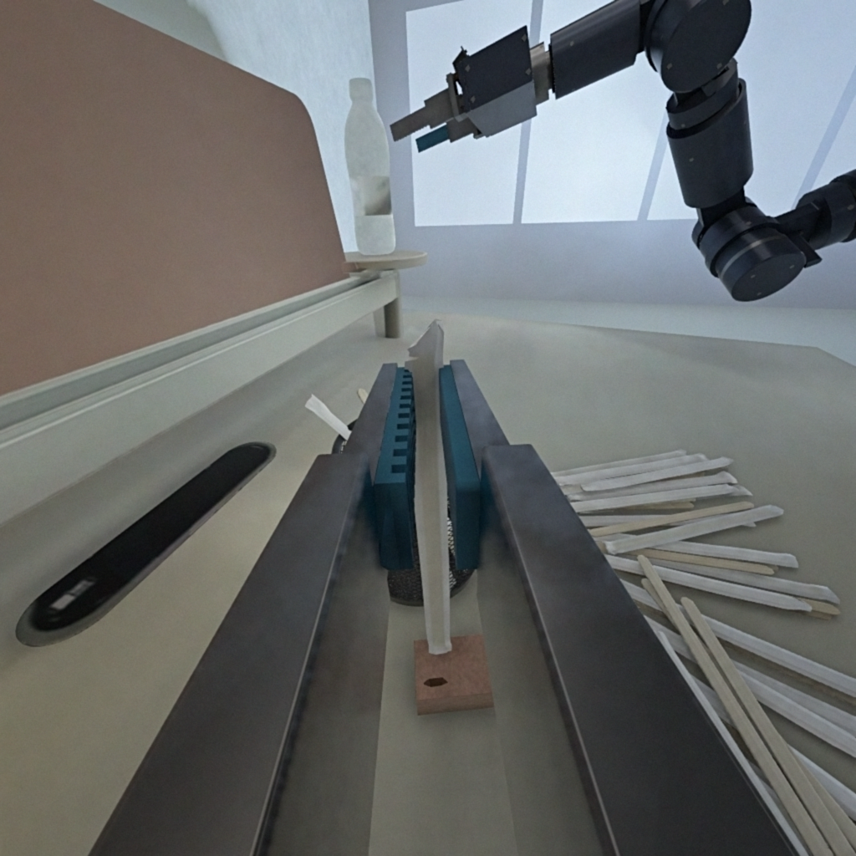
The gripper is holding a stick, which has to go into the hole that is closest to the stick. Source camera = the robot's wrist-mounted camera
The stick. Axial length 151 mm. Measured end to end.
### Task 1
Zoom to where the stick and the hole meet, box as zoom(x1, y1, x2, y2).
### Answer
zoom(380, 580, 510, 710)
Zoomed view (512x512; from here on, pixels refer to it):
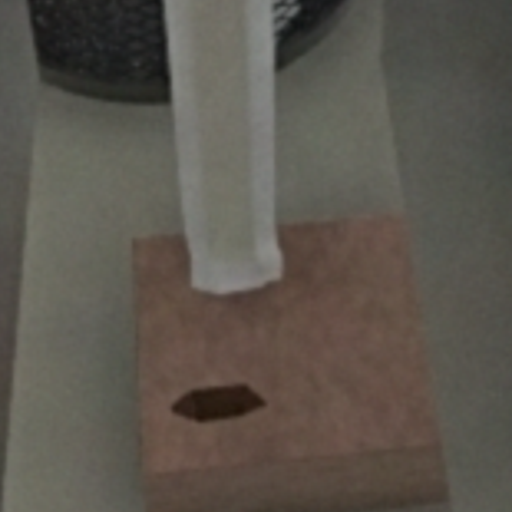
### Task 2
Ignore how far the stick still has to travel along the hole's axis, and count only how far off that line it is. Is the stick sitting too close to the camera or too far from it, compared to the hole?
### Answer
Too far
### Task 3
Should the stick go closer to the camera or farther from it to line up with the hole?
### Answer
Closer
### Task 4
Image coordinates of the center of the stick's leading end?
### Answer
(236, 281)
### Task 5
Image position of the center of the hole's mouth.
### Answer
(218, 403)
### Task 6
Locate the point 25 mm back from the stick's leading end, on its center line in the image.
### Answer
(230, 167)
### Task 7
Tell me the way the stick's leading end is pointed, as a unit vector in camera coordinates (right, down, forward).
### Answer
[0.04, 0.84, 0.54]
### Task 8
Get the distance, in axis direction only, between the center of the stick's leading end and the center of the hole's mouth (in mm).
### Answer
17.4
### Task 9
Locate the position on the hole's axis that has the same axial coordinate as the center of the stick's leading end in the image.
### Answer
(216, 334)
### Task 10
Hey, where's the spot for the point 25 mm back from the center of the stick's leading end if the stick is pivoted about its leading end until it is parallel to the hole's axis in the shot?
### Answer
(233, 165)
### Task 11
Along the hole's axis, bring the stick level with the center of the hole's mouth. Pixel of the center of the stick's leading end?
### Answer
(237, 351)
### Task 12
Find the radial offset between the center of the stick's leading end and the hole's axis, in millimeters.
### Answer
5.9
